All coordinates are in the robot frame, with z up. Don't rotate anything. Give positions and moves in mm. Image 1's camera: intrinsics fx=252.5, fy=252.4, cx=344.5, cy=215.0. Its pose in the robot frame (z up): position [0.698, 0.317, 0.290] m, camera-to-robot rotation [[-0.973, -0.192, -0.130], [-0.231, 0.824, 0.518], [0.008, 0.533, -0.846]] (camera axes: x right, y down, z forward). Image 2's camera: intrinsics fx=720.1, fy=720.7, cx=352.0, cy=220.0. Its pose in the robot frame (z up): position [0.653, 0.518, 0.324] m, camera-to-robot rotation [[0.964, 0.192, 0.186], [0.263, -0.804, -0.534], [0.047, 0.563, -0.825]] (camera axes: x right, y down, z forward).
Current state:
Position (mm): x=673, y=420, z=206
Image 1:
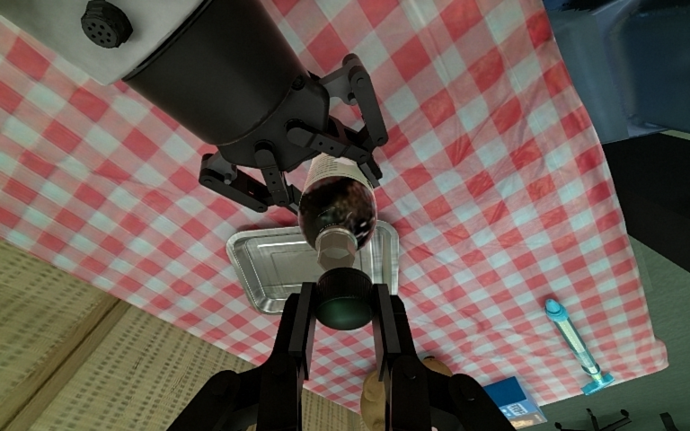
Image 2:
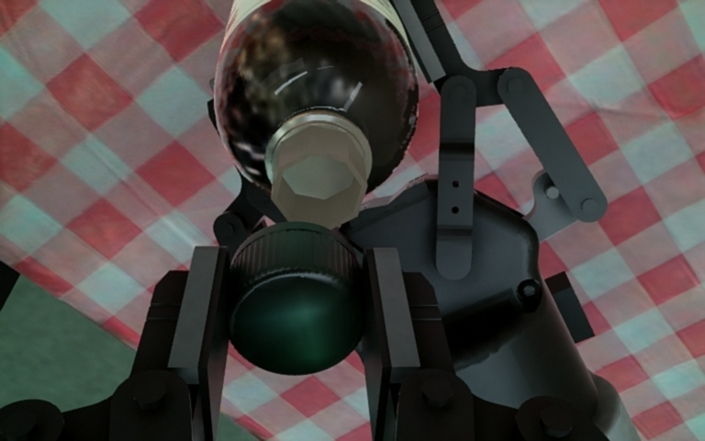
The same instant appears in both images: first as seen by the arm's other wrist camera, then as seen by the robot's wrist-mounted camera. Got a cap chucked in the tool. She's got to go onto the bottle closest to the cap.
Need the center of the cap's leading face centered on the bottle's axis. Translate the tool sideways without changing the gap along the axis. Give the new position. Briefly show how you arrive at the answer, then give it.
Now at x=673, y=420, z=206
Move by x=4, y=7, z=0
x: 673 + 4 = 677
y: 420 + 7 = 427
z: 206 + 0 = 206
=> x=677, y=427, z=206
